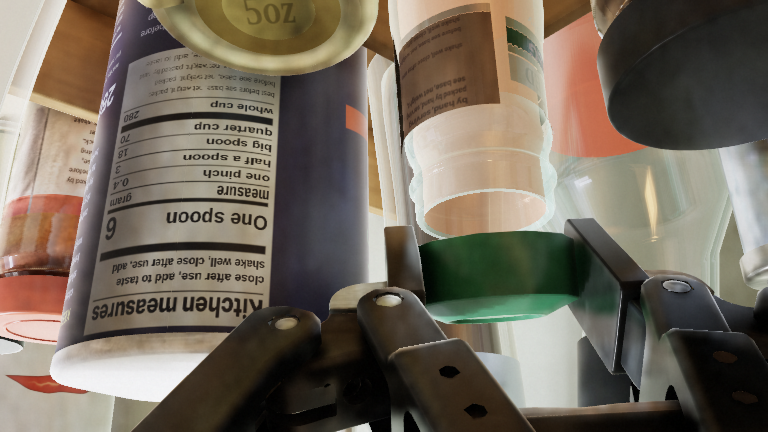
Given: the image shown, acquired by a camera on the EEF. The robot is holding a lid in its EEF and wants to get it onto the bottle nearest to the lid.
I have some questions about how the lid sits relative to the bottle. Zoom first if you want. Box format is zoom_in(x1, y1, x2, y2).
zoom_in(340, 100, 600, 360)
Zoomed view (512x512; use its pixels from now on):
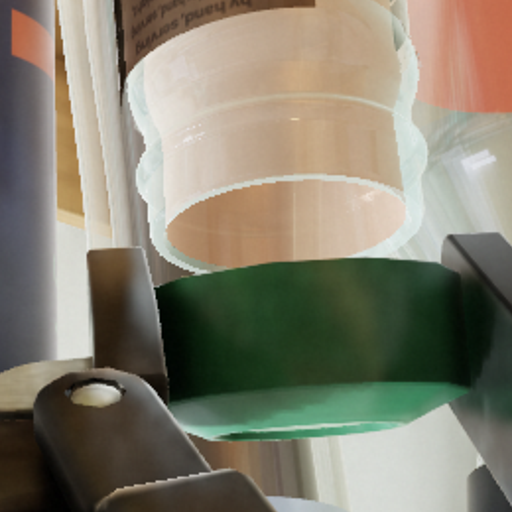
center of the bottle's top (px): (285, 233)
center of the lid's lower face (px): (292, 291)
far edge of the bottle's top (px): (289, 281)
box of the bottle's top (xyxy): [150, 174, 424, 281]
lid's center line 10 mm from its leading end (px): (299, 370)
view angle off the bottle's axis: 67 degrees
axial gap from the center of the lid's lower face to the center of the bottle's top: 7.9 mm
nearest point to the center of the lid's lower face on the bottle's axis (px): (290, 291)
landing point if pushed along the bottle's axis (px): (286, 233)

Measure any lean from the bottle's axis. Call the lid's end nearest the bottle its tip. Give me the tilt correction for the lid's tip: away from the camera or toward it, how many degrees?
Away from the camera, 10°

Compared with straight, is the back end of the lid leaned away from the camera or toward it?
Away from the camera

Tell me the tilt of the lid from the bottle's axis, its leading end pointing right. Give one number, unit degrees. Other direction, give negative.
0

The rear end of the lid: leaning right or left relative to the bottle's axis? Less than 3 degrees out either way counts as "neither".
neither

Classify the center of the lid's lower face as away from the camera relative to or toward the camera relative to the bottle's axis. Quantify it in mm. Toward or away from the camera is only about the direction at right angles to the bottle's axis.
0.3 mm away

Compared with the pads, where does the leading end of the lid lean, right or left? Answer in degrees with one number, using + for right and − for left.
-1
